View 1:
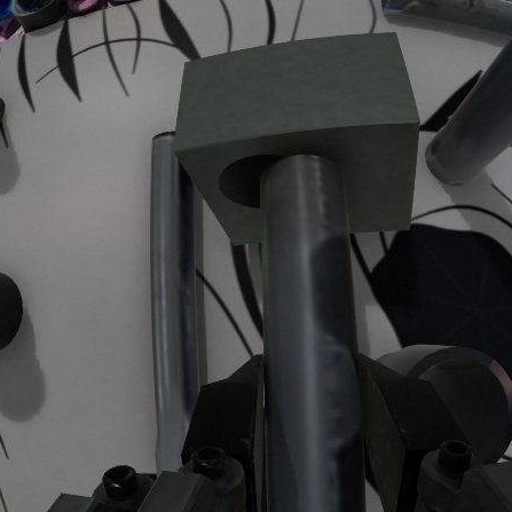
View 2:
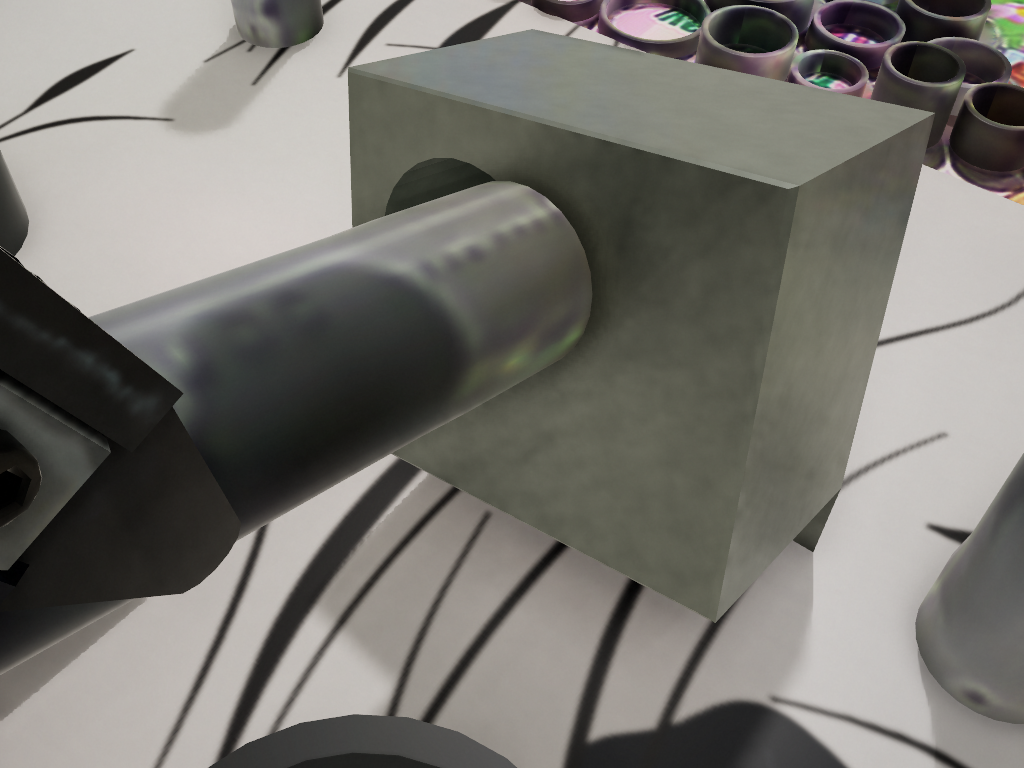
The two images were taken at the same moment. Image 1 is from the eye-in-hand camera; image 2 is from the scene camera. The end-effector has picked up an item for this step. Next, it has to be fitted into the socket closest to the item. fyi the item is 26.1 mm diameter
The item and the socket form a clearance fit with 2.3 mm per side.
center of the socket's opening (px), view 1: [265, 183]
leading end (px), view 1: [301, 180]
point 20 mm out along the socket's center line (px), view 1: [266, 234]
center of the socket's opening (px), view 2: [459, 263]
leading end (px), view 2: [513, 275]
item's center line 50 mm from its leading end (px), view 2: [217, 407]
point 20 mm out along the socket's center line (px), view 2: [360, 305]
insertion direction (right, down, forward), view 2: [0.62, -0.36, 0.69]
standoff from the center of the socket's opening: 2.6 mm
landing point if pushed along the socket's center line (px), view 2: [525, 270]
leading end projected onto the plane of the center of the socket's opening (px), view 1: [301, 173]
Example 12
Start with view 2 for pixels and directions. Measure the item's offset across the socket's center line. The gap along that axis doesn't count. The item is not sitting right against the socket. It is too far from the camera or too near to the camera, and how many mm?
Too near to the camera, by 11.6 mm.
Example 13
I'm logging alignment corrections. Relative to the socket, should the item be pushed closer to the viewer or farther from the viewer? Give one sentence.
It should be pushed farther from the viewer.
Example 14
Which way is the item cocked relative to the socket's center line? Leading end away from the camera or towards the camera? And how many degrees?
away, 1°
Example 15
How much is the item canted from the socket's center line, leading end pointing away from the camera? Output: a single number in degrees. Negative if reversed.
1
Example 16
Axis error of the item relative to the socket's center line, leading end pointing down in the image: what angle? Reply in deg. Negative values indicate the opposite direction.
1
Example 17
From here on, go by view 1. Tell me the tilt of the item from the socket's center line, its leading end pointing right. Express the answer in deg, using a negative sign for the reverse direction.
0
